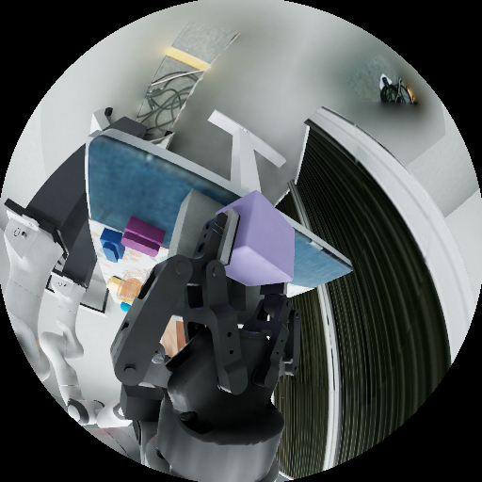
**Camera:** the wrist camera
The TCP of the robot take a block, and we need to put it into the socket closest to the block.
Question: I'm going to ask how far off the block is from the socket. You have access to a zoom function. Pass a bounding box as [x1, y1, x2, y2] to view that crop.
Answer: [160, 140, 340, 320]
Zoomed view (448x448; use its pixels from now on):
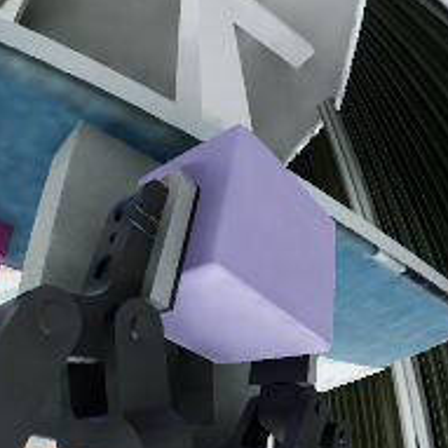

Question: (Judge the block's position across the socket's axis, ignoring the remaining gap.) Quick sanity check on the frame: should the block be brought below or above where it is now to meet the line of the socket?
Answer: Below

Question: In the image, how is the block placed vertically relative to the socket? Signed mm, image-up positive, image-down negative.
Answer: +19.1 mm
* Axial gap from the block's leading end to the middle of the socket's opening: 21.2 mm
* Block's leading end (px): [178, 275]
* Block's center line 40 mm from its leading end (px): [275, 245]
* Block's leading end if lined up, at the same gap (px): [191, 334]
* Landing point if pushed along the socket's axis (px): [143, 297]

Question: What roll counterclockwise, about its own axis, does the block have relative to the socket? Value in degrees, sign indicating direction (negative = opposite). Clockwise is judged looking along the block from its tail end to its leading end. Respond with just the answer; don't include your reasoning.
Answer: -6

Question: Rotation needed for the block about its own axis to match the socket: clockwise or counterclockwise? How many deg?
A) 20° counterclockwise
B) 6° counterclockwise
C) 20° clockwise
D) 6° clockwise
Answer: B
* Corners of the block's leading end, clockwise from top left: [137, 180], [236, 256], [218, 364], [96, 302]

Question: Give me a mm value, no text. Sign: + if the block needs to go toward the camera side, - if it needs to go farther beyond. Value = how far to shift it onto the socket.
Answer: 8.6

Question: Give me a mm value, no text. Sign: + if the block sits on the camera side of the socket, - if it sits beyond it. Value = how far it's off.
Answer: -8.6
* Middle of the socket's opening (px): [153, 351]

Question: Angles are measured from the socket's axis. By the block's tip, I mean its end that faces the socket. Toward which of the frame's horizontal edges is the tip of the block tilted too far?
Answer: Toward the top edge
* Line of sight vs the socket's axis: 39°
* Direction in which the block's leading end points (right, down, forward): [-0.72, 0.25, 0.65]
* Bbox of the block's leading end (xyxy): [96, 180, 236, 364]
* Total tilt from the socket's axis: 12°
